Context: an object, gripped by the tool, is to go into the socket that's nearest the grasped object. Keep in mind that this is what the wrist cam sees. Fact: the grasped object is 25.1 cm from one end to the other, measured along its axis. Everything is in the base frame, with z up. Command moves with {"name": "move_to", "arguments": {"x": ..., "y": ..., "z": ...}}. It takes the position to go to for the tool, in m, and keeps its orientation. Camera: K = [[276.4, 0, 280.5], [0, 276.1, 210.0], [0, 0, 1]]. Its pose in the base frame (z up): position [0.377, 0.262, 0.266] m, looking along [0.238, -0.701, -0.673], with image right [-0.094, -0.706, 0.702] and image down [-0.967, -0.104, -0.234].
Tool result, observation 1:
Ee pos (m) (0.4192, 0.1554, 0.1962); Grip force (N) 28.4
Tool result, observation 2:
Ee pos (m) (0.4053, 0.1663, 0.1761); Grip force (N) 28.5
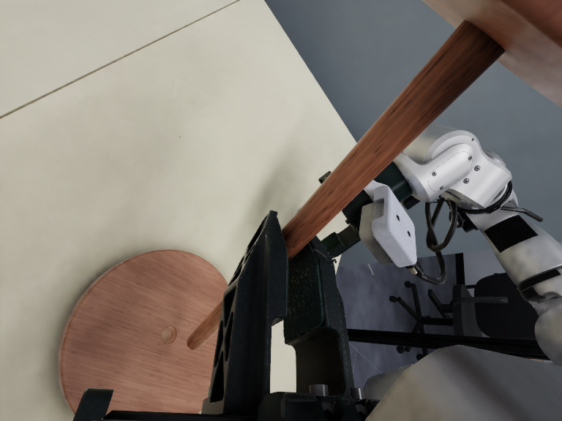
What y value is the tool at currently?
0.1663 m

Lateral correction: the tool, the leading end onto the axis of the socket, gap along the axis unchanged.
{"name": "move_to", "arguments": {"x": 0.4095, "y": 0.1718, "z": 0.1761}}
